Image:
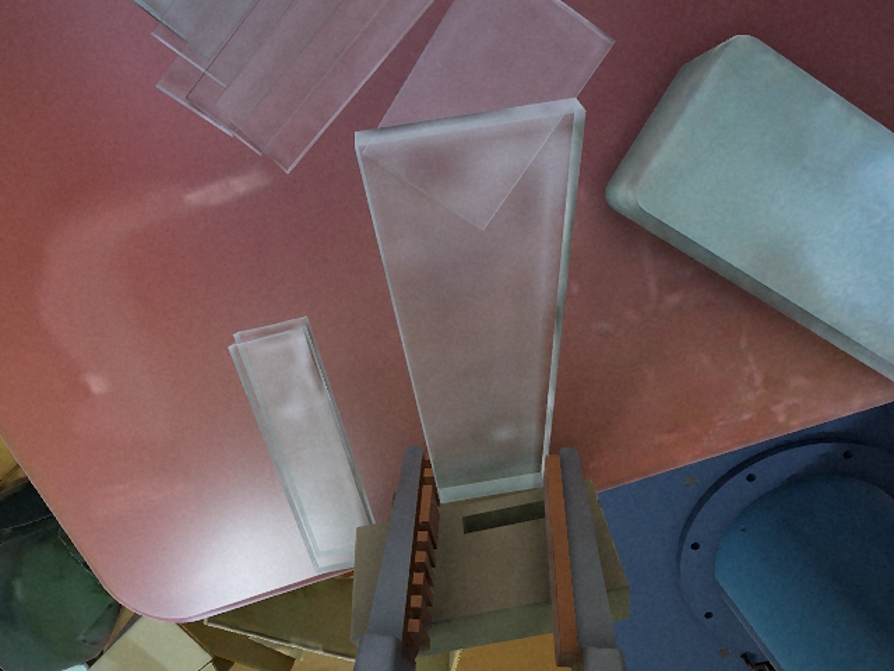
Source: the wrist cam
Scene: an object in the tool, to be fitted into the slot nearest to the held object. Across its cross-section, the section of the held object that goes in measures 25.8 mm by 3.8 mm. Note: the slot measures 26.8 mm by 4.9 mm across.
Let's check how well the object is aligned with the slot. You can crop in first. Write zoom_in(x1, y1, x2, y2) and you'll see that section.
zoom_in(150, 130, 610, 590)
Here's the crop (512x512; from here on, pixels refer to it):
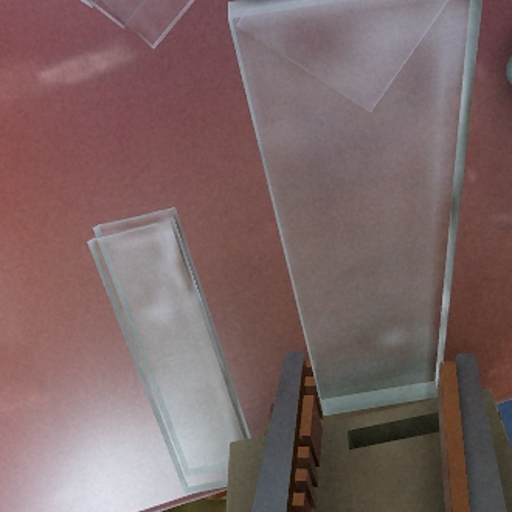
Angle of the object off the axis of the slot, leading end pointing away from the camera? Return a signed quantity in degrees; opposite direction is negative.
7
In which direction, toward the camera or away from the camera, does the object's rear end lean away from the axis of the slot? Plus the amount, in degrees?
toward, 7°
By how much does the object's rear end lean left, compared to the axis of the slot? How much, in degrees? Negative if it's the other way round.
-7
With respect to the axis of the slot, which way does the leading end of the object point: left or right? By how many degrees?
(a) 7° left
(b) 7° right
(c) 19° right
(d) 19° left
a
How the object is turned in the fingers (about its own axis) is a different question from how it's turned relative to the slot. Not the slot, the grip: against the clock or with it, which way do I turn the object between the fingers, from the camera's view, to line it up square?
with
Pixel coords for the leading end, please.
(379, 398)
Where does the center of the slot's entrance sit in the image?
(402, 429)
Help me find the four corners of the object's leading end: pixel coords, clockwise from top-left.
(321, 399), (435, 380), (439, 396), (323, 415)
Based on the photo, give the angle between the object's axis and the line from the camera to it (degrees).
26°
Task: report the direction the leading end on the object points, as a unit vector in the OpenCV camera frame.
[0.10, 0.68, 0.73]
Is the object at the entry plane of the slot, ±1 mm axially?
no
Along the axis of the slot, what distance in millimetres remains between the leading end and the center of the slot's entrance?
15.2 mm
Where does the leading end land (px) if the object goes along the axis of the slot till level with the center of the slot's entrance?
(391, 431)
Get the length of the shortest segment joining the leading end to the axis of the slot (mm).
2.7 mm
